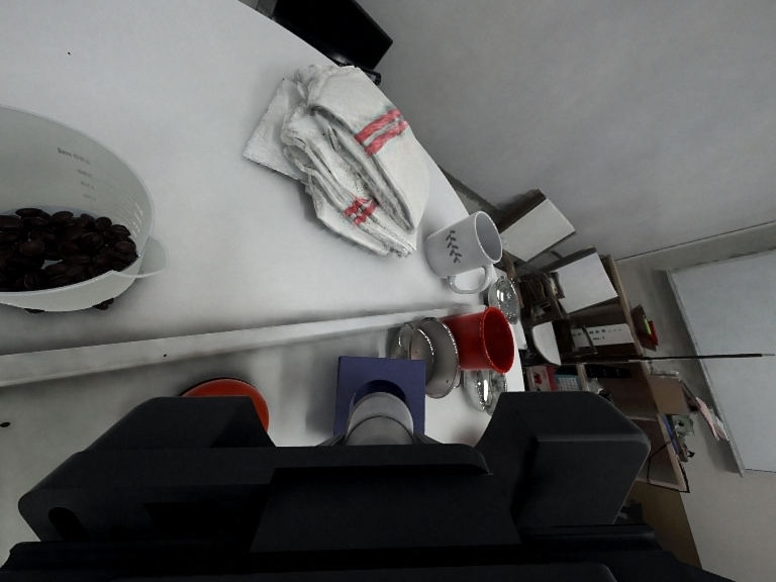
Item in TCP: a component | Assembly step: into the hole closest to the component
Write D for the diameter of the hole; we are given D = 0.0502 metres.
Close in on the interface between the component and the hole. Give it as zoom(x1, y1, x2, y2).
zoom(320, 370, 450, 500)
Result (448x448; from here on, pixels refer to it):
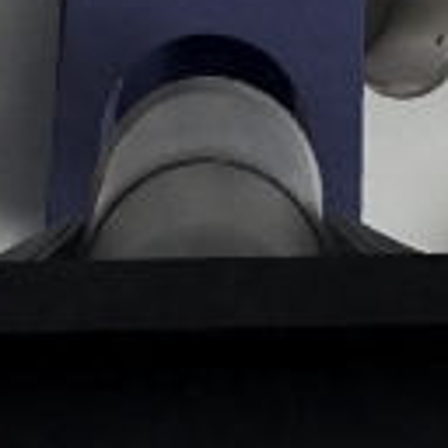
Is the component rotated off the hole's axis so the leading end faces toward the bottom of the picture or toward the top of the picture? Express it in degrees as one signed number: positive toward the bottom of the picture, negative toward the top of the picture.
-1
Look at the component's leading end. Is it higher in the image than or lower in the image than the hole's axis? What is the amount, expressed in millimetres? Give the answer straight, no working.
3.7 mm lower
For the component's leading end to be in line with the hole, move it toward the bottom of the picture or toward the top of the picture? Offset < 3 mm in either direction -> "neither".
up
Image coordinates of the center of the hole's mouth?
x=205, y=143
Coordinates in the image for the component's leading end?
x=207, y=196
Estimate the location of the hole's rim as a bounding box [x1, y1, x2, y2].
[100, 33, 310, 260]
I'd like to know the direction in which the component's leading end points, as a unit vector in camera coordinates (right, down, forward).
[-0.03, 0.24, 0.97]
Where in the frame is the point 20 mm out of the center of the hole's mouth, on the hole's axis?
x=206, y=162
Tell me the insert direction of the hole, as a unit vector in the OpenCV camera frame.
[-0.03, 0.25, 0.97]
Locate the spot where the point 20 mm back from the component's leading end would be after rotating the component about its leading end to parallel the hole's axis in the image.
x=207, y=225
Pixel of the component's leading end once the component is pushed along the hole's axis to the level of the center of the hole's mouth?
x=206, y=160
